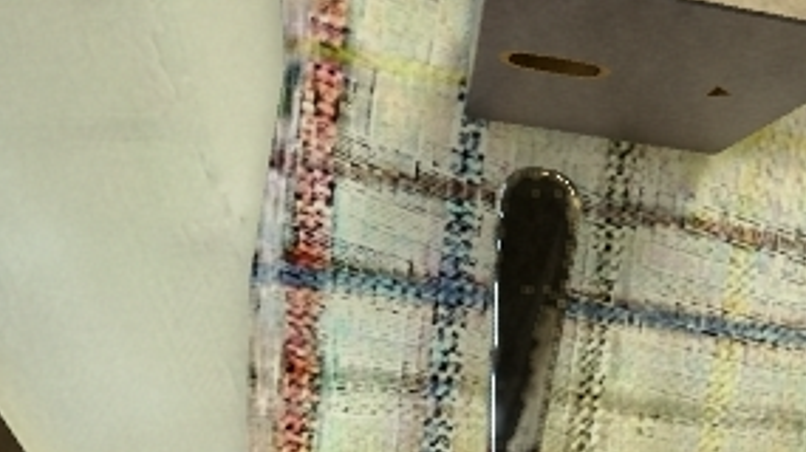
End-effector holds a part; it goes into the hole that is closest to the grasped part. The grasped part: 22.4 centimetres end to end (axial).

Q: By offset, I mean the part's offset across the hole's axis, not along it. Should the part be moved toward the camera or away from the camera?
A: away from the camera
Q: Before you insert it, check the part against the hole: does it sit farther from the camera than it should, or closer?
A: Closer
